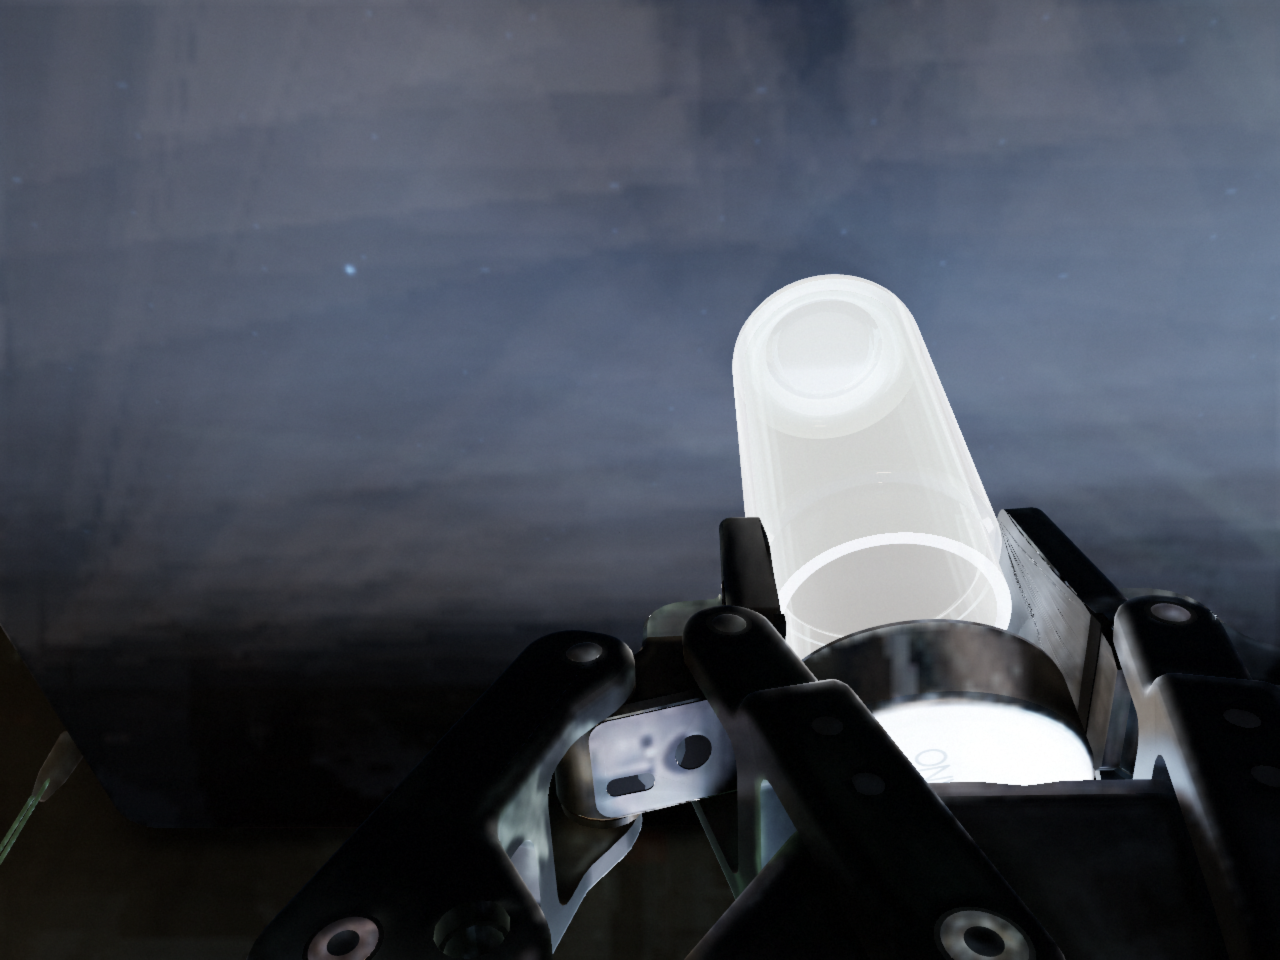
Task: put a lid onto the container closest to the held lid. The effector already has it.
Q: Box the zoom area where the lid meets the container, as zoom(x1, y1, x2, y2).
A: zoom(710, 420, 1140, 850)
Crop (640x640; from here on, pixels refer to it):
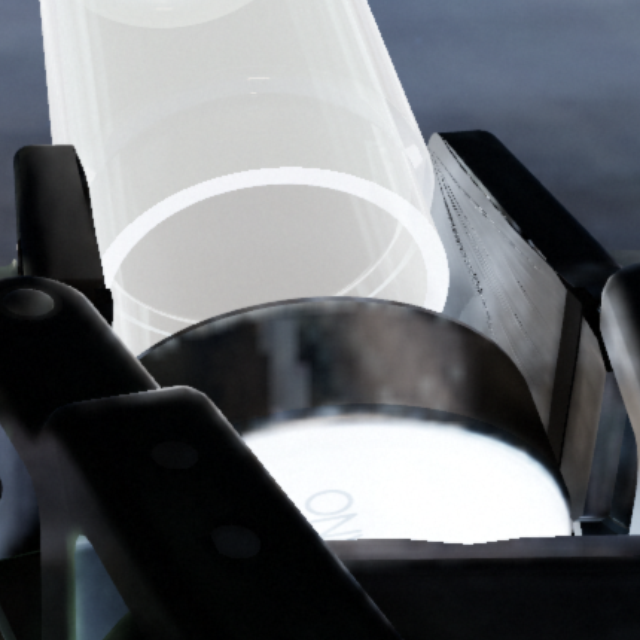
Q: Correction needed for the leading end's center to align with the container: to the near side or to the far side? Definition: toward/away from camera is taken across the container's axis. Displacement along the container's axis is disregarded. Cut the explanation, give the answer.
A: Near side
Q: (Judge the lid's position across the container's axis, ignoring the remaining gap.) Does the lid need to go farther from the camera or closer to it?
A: Closer to the camera, by 2.6 mm.
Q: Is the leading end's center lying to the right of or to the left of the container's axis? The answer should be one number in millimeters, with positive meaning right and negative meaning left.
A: 0.2
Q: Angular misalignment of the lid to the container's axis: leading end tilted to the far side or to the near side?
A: Near side
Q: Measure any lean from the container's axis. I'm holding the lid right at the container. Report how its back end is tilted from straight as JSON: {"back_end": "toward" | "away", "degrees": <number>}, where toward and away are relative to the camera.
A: {"back_end": "away", "degrees": 4}
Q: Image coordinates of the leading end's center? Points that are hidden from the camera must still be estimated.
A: [299, 439]
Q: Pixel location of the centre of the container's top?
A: [265, 302]
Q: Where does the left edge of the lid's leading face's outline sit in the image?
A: [83, 474]
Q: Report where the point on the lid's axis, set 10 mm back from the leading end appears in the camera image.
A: [319, 527]
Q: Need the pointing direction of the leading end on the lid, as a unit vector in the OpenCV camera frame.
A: [0.02, -0.65, 0.76]
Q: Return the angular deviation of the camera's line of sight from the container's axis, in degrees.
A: 47
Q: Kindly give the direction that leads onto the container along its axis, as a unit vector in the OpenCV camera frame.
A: [0.04, -0.60, 0.80]
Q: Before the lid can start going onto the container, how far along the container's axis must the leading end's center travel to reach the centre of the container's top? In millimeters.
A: 16.5 mm
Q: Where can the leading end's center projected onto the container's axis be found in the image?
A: [293, 423]
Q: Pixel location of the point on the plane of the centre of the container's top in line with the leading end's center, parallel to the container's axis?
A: [271, 318]
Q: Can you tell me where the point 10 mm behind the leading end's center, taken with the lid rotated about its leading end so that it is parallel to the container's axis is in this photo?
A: [319, 523]
